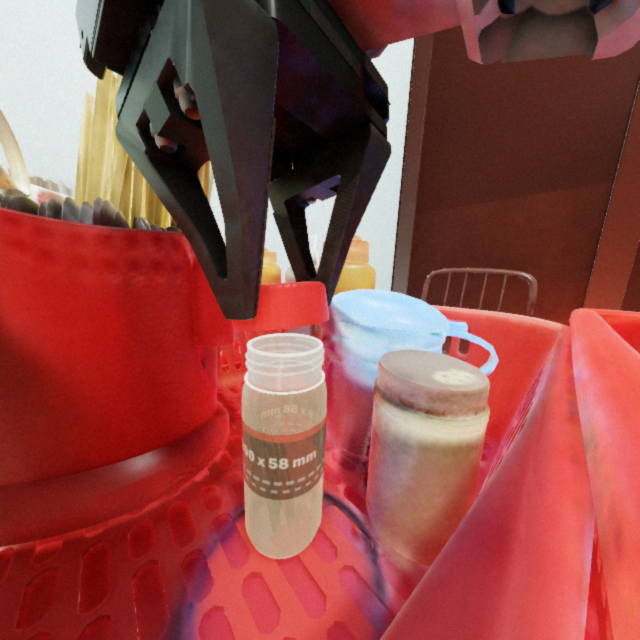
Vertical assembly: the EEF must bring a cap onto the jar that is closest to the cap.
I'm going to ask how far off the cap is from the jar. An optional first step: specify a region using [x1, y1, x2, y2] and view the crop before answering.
[190, 240, 360, 410]
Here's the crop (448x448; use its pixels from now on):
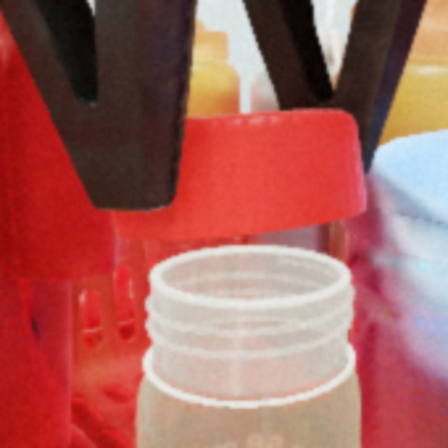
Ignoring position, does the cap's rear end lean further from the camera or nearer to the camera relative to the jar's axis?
further
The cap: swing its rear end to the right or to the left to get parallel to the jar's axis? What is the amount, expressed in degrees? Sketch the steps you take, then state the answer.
Bottom at (244, 219)
10 mm back along its center line: (238, 162)
If it were straight, that would be at (244, 162)
The difference has a component of 6.4 px to the left
At about 5.9 px/mm, that's 6.4 / 5.9 = 1.1 mm
Its rear end leans asin(1.1 / 10) = 6° that way, so its bottom points to the right
So: 6 deg right
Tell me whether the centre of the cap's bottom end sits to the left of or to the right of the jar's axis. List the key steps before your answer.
Bottom at (244, 219), jar at (252, 268)
Gap along the axis ≈ 8.4 mm
Pushed straight on, it lands at (243, 265)
Its miss has a component of 8.8 px to the left
Scale that way ≈ 5.77 px/mm
Offset = 8.8 / 5.77 = 1.5 mm
So: left
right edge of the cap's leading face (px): (364, 207)
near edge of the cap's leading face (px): (241, 235)
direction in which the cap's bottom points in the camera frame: [0.09, 0.99, 0.10]
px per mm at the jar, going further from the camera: 1.6
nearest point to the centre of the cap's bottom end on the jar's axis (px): (253, 221)
